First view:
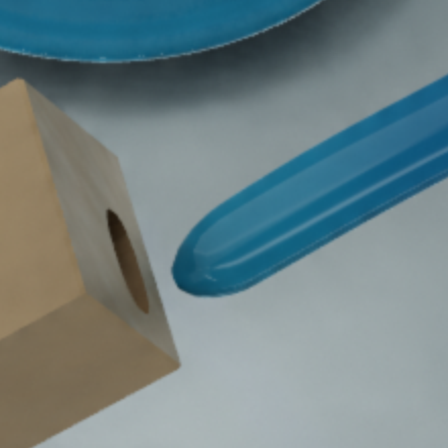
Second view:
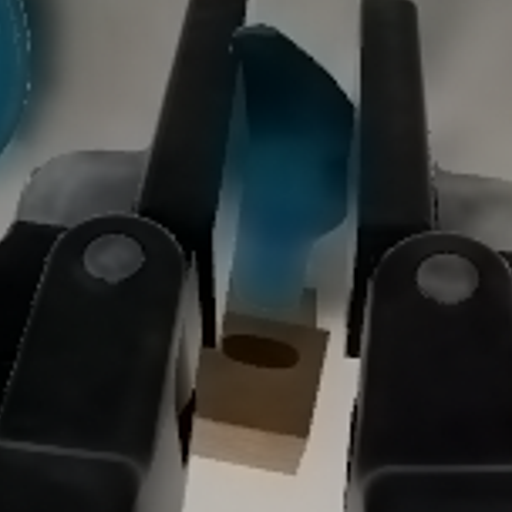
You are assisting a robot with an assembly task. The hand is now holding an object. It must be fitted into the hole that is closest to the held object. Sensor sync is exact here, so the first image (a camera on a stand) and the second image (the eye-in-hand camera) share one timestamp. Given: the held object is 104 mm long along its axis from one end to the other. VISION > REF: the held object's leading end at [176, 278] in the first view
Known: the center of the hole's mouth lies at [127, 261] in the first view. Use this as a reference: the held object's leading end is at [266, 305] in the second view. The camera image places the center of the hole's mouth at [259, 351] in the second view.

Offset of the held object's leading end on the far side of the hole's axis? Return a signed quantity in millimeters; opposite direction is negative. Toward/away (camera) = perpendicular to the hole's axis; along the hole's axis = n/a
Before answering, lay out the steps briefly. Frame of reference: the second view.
The second view: leading end at [266, 305], hole at [259, 351]
The first view: leading end at [176, 278], hole at [127, 261]
Let g be the gap along the axis, d the offset away from the second view's camera, and s the offset to the right in the second view
s ≈ 0.5 mm
In the second view it looks 8.9 mm out along the axis: 0.27 g + 0.96 d = 8.9
In the first view it looks 4.0 mm out along the axis: 0.95 g + 0.27 d - 0.14 s = 4.0
Solving: g = 1.8 mm, d = 8.8 mm
Answer: 8.8
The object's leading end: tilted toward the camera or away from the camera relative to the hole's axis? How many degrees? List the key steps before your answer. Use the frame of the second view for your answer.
If it were straight, the object would be seen about 18° from end-on
It's seen about 15° from end-on
Its tail end leans 18 - 15 = 3° toward the camera, so its leading end points away from the camera
Answer: away, 3°
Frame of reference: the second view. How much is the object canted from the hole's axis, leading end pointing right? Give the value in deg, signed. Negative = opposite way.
-1
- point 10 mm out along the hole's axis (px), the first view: [201, 220]
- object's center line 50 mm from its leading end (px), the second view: [277, 217]
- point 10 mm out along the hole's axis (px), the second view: [260, 337]
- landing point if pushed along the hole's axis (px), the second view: [265, 308]
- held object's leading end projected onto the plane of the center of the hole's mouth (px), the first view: [163, 285]
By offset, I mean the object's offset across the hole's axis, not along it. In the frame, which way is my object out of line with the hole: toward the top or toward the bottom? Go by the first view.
bottom
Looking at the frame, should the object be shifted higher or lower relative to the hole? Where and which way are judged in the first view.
Higher
